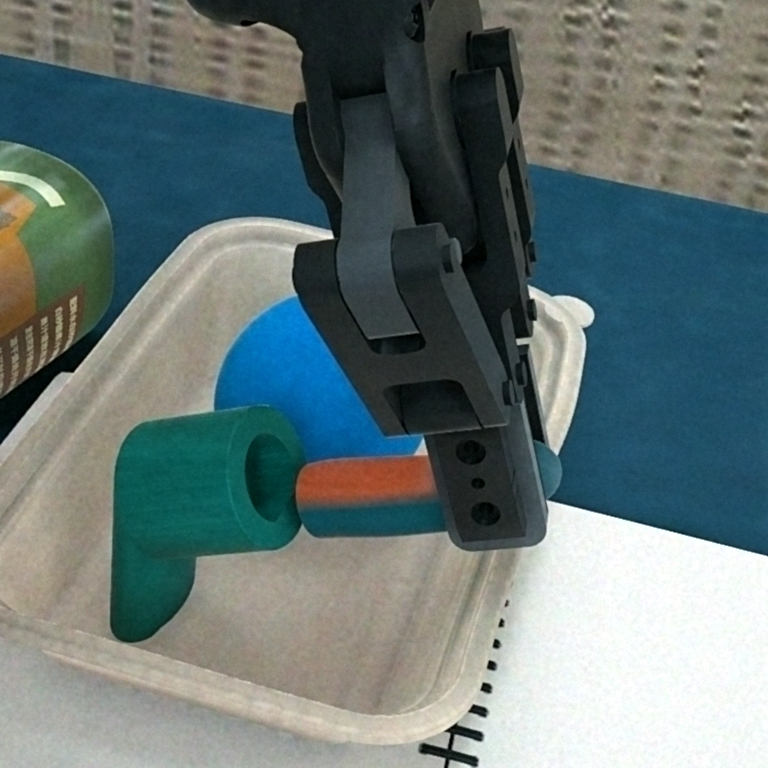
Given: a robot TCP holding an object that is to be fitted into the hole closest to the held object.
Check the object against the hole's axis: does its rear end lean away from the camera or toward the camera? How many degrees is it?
Away, 1°
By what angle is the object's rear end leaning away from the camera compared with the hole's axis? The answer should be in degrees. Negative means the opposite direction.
1
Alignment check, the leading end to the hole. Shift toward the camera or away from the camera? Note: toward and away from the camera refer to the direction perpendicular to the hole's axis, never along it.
Toward
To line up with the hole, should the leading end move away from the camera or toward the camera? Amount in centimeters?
Toward, 1.36 cm
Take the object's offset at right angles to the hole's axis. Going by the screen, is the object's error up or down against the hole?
The error is down on the screen.
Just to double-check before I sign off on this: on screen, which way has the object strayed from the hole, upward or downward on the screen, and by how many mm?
Downward, 6.6 mm
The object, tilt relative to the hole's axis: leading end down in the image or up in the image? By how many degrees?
Up, 1°
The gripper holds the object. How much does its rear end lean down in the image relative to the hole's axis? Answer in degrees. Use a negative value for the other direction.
1
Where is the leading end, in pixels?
[315, 499]
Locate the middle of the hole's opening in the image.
[270, 476]
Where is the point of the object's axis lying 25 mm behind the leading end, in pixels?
[407, 491]
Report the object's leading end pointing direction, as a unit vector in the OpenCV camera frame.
[-0.89, 0.12, 0.45]
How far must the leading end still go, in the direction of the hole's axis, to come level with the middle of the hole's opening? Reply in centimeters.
0.33 cm
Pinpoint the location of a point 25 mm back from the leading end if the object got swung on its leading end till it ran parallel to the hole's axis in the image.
[406, 490]
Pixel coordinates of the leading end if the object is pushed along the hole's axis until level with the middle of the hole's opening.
[303, 501]
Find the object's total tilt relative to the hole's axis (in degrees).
2°
